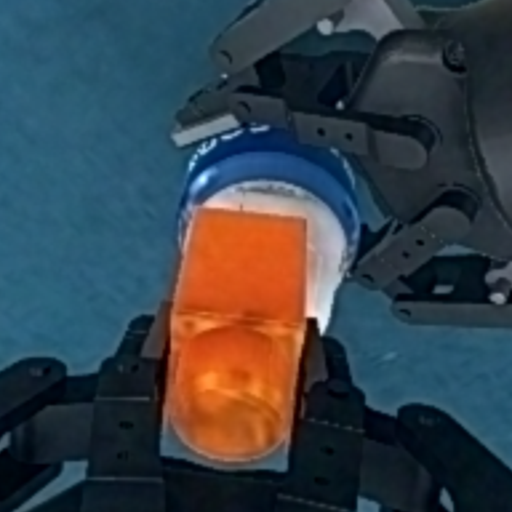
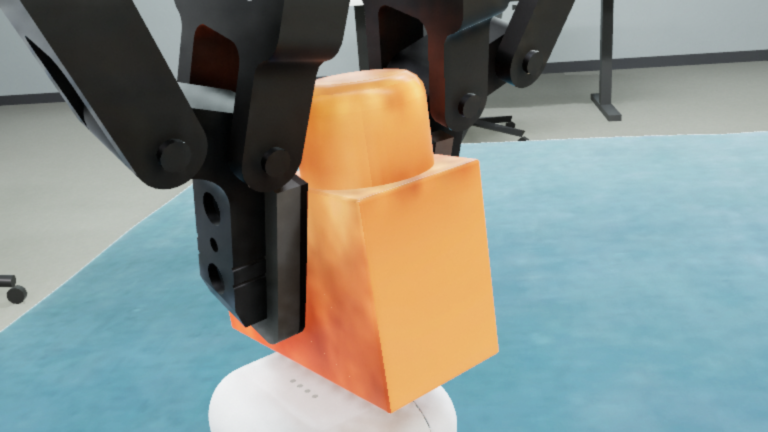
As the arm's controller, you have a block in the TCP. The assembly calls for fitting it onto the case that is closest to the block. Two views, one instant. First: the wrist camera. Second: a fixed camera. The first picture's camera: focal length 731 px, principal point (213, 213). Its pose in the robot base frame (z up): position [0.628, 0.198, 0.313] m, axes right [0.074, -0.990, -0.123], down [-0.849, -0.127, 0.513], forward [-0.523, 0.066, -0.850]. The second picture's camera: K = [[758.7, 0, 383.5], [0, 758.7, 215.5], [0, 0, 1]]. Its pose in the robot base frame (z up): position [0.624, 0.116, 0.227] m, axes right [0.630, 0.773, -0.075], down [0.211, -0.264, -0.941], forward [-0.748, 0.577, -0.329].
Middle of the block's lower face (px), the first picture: (240, 297)
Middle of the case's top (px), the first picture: (260, 293)
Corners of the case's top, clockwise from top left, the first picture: (209, 228), (327, 244), (307, 352), (200, 337)
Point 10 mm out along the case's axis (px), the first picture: (258, 314)
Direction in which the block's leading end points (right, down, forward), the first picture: [0.11, -0.57, 0.81]
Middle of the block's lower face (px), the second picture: (354, 339)
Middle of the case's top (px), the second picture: (325, 377)
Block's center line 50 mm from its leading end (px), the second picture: (318, 120)
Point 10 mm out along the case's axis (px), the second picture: (321, 339)
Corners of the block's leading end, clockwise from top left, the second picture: (231, 328), (329, 287), (500, 353), (390, 416)
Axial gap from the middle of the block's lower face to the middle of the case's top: 9.4 mm
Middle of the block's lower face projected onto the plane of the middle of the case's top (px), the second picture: (357, 376)
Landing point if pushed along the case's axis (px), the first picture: (243, 278)
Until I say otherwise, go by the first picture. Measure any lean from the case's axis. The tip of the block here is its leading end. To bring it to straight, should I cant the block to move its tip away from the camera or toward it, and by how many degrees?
Tip away from the camera, 4.0°
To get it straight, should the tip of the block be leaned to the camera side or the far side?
Lean it 4.0° to the far side.
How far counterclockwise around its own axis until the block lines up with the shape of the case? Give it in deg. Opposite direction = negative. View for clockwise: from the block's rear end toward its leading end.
-0.2
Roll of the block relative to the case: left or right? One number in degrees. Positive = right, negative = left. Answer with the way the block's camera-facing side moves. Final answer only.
-0.2
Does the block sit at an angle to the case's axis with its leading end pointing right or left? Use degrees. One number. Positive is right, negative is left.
-1.3
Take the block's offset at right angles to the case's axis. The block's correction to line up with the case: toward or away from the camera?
Away
